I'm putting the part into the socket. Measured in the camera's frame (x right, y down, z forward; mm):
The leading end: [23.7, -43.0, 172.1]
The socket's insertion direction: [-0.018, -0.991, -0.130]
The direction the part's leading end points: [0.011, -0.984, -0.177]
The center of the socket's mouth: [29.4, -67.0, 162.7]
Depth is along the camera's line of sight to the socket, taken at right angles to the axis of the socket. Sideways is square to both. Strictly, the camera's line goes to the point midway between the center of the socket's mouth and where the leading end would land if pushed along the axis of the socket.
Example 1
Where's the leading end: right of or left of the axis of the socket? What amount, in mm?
left, 7 mm

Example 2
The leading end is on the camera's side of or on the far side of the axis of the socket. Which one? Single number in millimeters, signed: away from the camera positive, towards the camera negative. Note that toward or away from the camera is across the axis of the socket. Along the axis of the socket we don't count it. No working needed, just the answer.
+5

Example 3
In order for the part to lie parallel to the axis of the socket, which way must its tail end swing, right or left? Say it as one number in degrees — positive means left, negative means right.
-2

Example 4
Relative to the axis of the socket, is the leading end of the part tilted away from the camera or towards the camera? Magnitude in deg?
towards, 2°
